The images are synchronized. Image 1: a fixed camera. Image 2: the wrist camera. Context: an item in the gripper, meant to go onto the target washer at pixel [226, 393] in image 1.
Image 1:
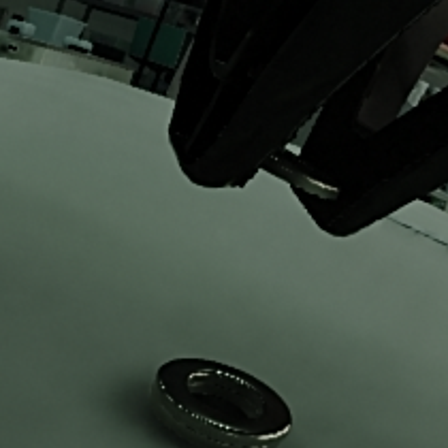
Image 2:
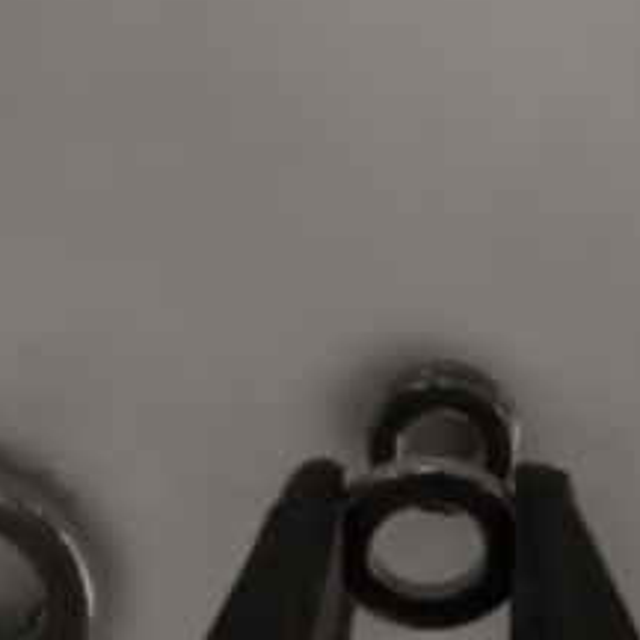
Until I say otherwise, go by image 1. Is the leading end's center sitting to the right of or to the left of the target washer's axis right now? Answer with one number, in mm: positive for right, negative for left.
-5.8
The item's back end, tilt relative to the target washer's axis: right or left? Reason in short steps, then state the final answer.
Leading end at [272, 164]
10 mm back along its center line: [308, 100]
If it were straight, that would be at [300, 96]
The difference has a component of 9.1 px right
At about 7.55 px/mm, that's 9.1 / 7.55 = 1.2 mm
Its back end leans asin(1.2 / 10) = 7° that way, so its leading end points left
=> Right
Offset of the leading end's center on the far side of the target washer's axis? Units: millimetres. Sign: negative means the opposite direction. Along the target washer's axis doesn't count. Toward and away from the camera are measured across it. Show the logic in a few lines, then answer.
Image 1: leading end at [272, 164], target washer at [226, 393]
Image 2: leading end at [427, 538], target washer at [441, 451]
Let g be the gap along the axis, d the offset away from image 1's camera, and s the offset to the right in image 1
s ≈ -5.8 mm
In image 1 it looks 30.7 mm out along the axis: 0.9 g + 0.43 d + 0.02 s = 30.7
In image 2 it looks 7.8 mm out along the axis: 0.57 g - 0.71 d + 0.41 s = 7.8
Solving: g = 29.7 mm, d = 9.5 mm
=> 9.5
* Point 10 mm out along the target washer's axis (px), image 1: [253, 328]
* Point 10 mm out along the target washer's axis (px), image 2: [435, 503]
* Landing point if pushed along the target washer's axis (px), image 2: [447, 374]
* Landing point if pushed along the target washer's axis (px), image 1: [198, 352]
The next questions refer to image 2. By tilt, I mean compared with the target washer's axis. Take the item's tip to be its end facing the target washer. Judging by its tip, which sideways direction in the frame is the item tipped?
Left
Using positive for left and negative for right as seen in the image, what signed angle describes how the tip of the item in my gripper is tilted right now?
5°
